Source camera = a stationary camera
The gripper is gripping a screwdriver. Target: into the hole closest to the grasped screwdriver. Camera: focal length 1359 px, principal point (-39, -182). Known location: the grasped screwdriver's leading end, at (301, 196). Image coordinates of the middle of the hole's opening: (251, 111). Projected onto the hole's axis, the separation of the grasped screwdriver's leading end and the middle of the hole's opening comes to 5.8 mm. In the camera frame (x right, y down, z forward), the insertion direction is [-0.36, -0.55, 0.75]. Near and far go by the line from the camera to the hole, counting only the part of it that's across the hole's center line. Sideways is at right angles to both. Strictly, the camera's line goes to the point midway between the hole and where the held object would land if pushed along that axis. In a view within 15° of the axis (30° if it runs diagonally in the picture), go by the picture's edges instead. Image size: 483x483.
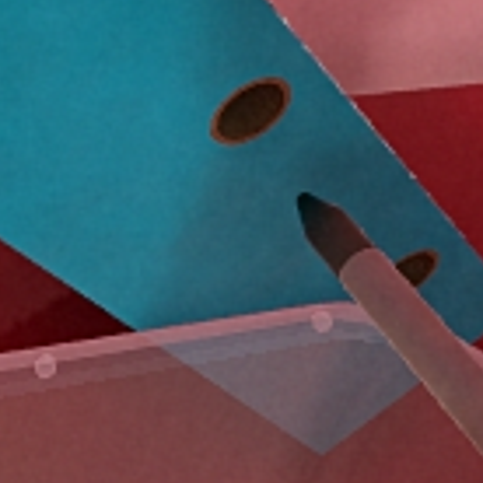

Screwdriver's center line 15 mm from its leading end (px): (400, 314)
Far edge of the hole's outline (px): (263, 128)
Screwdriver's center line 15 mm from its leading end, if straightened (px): (392, 322)
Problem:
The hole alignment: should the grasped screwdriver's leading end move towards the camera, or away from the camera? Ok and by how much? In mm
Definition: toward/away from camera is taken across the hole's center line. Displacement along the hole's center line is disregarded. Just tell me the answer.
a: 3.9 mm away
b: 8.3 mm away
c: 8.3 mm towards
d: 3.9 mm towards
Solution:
c
